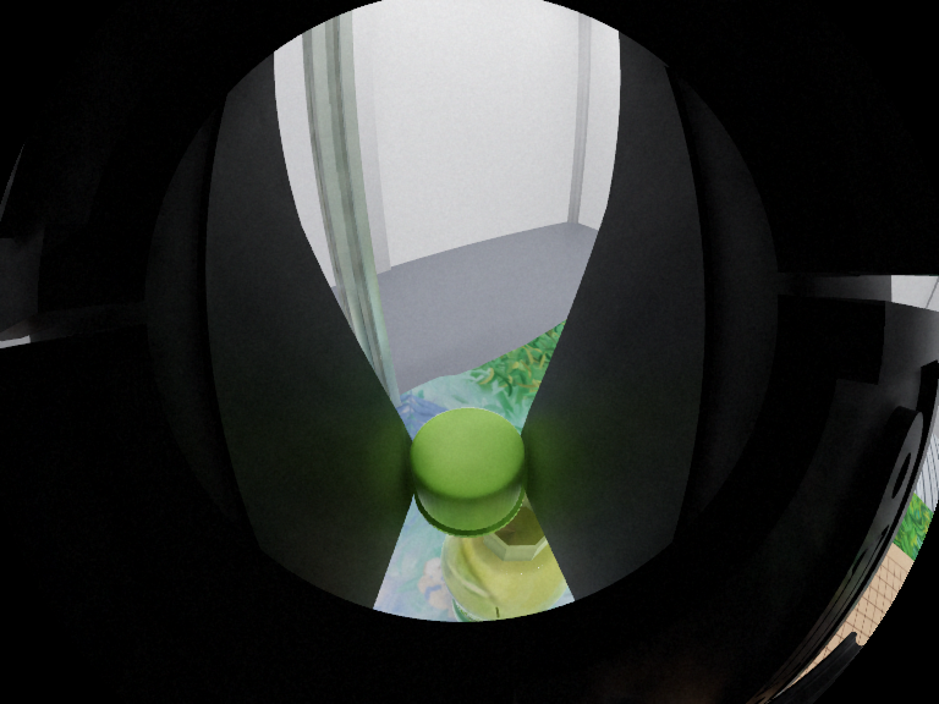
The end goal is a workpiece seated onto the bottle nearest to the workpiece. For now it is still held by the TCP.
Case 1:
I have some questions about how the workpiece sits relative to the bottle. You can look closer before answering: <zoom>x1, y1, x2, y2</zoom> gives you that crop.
<zoom>340, 350, 660, 670</zoom>
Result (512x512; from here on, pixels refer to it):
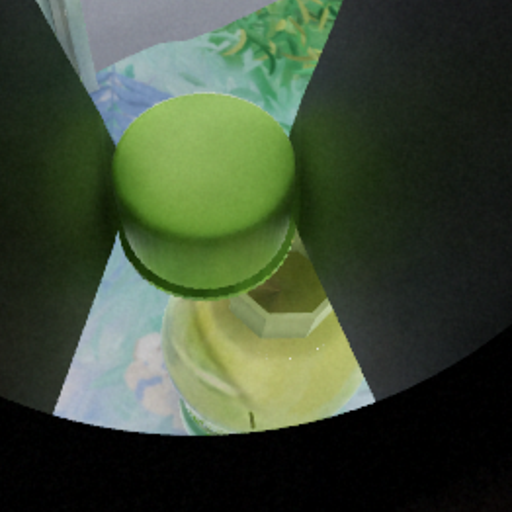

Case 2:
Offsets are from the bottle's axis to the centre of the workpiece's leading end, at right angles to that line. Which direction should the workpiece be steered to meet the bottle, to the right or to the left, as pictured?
It should be steered to the right.

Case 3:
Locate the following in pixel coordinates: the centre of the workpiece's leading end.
(206, 219)

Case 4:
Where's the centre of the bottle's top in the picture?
(289, 267)

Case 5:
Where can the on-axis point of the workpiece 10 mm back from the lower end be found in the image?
(205, 190)

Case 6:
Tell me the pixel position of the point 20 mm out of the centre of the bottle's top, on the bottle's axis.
(300, 225)

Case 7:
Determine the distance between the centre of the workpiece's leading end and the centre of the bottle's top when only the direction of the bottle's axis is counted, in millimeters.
23

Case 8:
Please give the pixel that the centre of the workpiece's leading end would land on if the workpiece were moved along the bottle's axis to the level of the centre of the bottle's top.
(207, 267)
